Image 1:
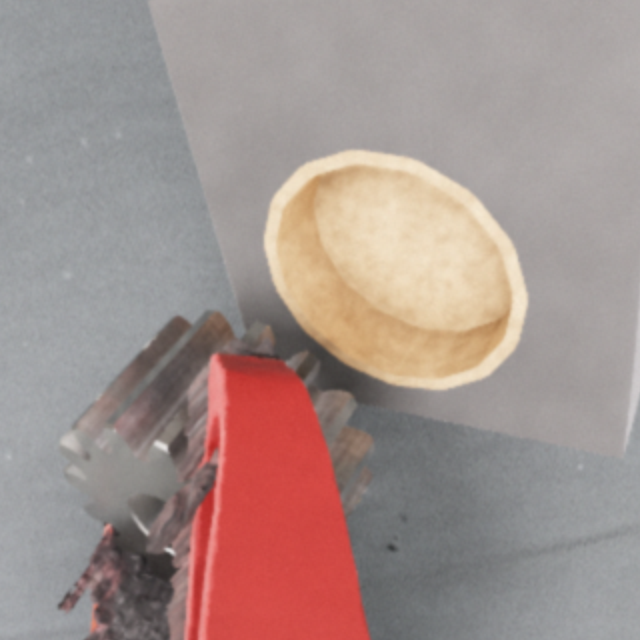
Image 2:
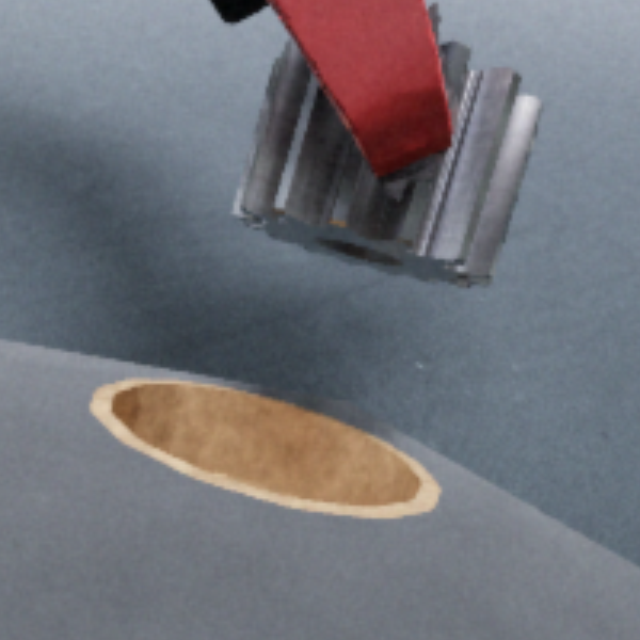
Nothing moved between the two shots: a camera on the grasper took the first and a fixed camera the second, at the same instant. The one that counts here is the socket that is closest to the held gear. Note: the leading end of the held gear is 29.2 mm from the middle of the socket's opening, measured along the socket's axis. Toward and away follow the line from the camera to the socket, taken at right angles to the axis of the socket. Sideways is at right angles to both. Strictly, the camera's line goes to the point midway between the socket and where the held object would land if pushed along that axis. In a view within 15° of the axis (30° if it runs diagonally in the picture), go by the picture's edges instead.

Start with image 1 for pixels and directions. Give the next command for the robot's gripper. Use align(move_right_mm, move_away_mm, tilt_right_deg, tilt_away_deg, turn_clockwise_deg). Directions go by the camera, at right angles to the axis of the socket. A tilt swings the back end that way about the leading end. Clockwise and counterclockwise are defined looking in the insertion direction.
align(4.3, -14.0, 0, -2, 0)
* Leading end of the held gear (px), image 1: x=258, y=413
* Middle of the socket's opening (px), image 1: x=388, y=279
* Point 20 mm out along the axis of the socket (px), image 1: x=339, y=349
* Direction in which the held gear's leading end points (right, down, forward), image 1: [0.49, -0.68, 0.54]
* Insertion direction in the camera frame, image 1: [0.47, -0.67, 0.57]
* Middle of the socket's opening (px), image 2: x=267, y=432
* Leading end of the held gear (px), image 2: x=357, y=252
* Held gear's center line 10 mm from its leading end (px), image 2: x=374, y=192
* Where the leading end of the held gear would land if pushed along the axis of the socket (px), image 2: x=309, y=423
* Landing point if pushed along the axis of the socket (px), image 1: x=336, y=310
